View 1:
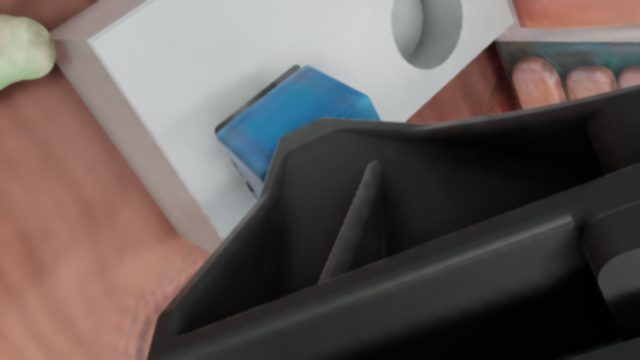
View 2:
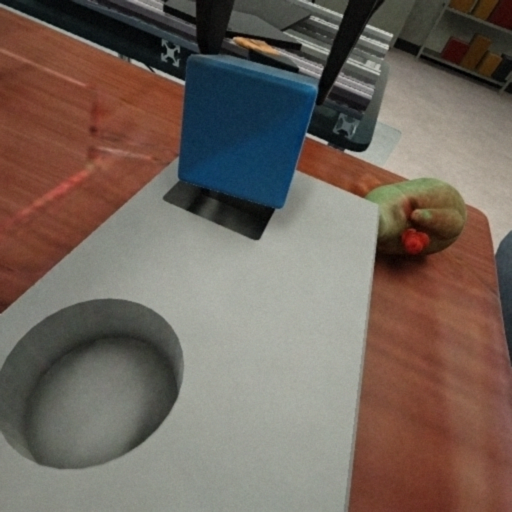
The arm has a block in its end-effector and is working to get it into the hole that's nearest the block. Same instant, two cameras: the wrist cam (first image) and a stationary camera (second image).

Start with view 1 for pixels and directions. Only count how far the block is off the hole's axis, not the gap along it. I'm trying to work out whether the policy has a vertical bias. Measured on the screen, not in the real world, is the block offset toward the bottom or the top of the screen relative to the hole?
Top
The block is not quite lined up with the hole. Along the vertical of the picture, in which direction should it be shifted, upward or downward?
Downward
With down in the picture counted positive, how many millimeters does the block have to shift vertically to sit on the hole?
0.6 mm
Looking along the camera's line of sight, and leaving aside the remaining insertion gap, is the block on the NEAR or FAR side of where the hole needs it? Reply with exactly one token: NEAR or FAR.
NEAR
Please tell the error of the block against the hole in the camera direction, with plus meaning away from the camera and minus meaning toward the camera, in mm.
-2.7 mm
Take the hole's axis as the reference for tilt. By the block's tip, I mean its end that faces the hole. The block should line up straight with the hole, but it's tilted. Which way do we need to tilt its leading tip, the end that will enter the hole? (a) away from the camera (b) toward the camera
b
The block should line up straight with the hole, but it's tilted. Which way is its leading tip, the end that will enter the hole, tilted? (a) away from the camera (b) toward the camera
a
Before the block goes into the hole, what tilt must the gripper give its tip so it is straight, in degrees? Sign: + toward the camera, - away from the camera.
+4°
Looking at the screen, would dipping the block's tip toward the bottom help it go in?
Yes
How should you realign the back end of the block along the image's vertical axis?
Tilt it up
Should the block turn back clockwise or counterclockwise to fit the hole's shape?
clockwise
